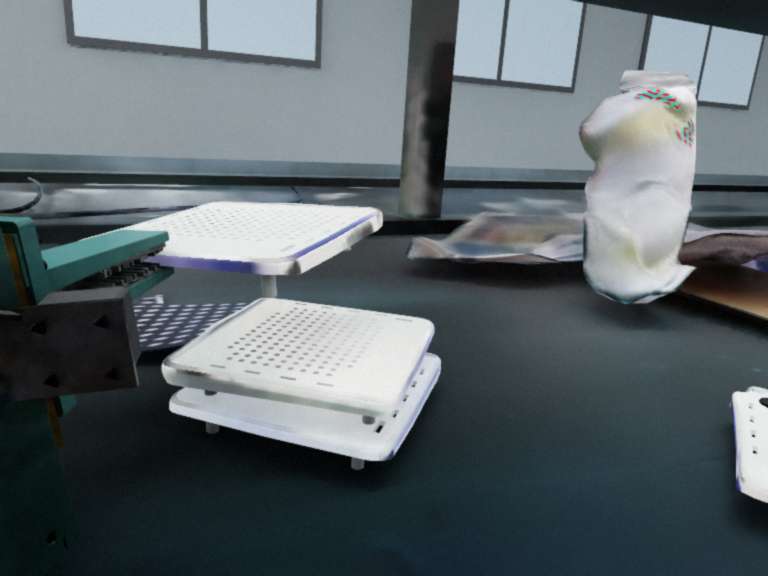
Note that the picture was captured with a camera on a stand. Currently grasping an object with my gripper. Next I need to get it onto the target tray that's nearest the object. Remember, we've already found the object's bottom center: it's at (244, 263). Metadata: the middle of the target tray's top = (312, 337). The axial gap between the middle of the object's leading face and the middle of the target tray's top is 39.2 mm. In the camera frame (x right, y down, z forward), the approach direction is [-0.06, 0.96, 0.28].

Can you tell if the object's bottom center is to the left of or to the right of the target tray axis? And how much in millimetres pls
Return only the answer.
36.5 mm left
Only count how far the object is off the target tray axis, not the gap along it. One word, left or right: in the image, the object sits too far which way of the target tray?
left
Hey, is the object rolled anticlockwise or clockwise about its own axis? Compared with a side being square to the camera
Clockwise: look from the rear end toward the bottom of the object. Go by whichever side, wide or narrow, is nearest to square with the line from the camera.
Clockwise
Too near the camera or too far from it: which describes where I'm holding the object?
Too far from it.
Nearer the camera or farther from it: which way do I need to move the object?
Nearer the camera.
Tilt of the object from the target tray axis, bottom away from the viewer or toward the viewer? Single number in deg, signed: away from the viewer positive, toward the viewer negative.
1
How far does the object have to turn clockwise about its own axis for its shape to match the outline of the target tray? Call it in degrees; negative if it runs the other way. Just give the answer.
-6
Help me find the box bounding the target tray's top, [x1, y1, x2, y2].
[149, 294, 437, 403]
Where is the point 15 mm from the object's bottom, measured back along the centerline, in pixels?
(241, 236)
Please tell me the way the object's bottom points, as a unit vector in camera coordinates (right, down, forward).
[0.02, 0.95, 0.32]
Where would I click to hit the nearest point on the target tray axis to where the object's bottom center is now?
(314, 268)
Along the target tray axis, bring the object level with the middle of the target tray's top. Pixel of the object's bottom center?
(245, 333)
